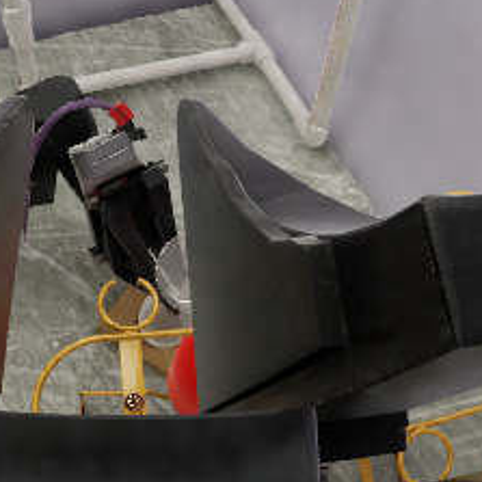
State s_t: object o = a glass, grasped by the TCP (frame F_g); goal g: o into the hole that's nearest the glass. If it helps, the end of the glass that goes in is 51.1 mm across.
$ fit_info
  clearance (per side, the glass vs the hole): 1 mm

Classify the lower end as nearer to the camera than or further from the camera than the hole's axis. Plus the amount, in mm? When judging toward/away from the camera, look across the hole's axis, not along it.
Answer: Can't tell exactly from this view: probably between 7.0 mm nearer and 4.0 mm further. I'd look again from closer, or from another side.
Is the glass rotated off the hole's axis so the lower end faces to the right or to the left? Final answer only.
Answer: Left
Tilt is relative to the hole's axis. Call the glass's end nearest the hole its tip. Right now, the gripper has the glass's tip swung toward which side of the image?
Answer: Left
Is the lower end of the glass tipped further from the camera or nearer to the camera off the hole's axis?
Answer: Further
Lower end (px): [161, 326]
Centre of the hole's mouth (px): [157, 326]
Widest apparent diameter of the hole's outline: 48 px
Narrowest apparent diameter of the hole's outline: 43 px
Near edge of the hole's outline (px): [155, 348]
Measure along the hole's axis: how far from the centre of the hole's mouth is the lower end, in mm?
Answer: Hard to tell from this far: probably 0 to 22 mm. A closer look would settle it.
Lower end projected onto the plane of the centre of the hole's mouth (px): [161, 328]
